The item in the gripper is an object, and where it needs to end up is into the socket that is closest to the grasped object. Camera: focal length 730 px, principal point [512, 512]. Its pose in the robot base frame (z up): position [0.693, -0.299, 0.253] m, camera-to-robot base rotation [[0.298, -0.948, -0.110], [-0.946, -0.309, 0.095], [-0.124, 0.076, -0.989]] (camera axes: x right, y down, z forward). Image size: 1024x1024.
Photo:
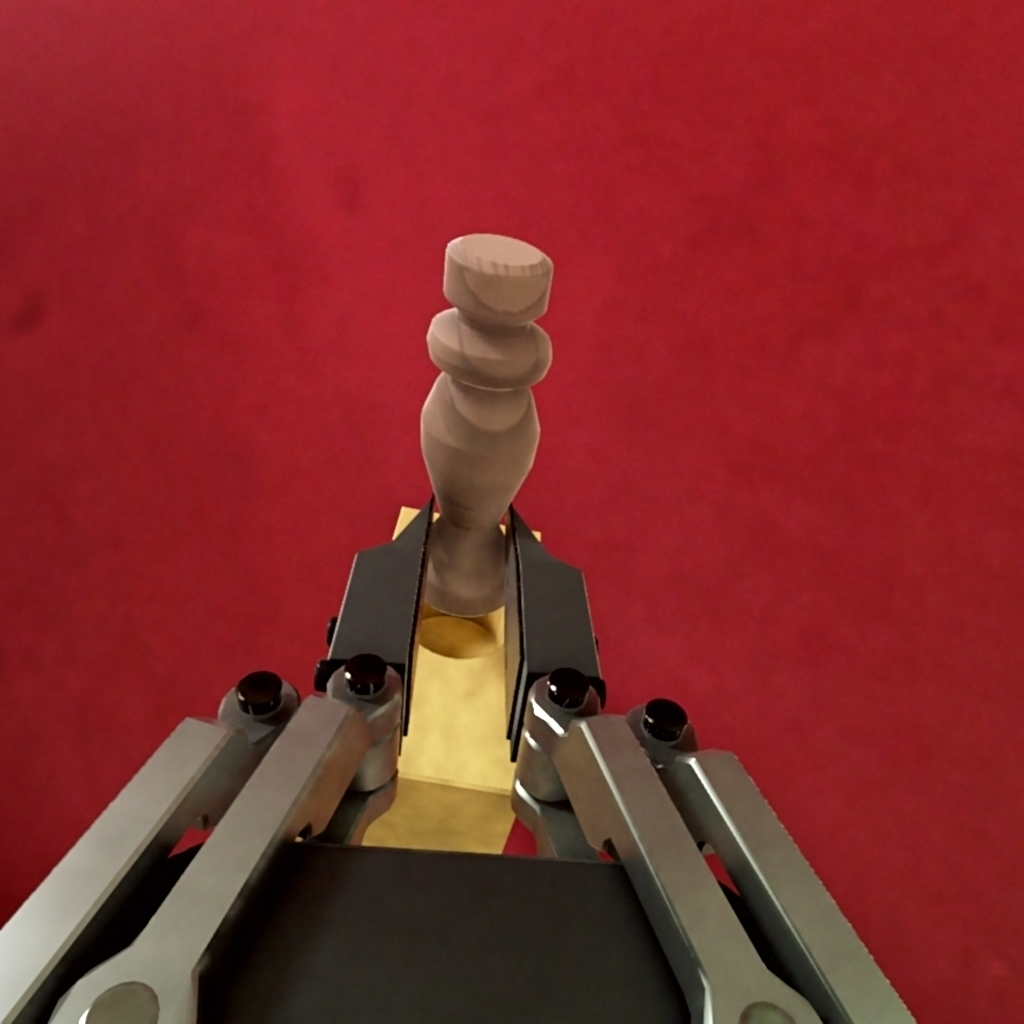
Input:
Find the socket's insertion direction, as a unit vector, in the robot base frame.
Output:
[-0.83, 0.00, -0.56]
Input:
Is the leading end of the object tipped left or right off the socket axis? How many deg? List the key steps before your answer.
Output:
Leading end at [461, 586]
50 mm back along its center line: [495, 399]
If it were straight, that would be at [497, 403]
The difference has a component of 2.3 px left
At about 5.43 px/mm, that's 2.3 / 5.43 = 0.4 mm
Its rear end leans asin(0.4 / 50) = 0° that way
Answer: 0 deg
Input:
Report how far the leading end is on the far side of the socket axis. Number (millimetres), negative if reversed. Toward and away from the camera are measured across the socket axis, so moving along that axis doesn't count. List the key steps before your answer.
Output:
Leading end at [461, 586], socket at [457, 619]
Gap along the axis ≈ 15.3 mm
Pushed straight in, it lands at [453, 629]
Its miss has a component of 10.8 px towards the camera
Scale that way ≈ 3.18 px/mm
Offset = 10.8 / 3.18 = 3.4 mm
Answer: -3.4
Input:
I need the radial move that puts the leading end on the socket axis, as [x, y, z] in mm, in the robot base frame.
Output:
[1.9, 0.2, -2.8]
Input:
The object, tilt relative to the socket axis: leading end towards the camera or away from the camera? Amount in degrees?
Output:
1 deg towards
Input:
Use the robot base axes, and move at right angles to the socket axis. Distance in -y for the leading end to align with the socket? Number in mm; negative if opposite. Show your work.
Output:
Move right ≈ 0.5 mm, along [0.10, -0.98, -0.15]
Move away from the camera ≈ 3.4 mm, along [0.55, 0.18, -0.81]
y: 0.5 × -0.98 + 3.4 × 0.18 = 0.1 mm
Answer: -0.1
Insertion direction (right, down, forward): [-0.18, 0.74, 0.65]
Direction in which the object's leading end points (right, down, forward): [-0.17, 0.76, 0.63]
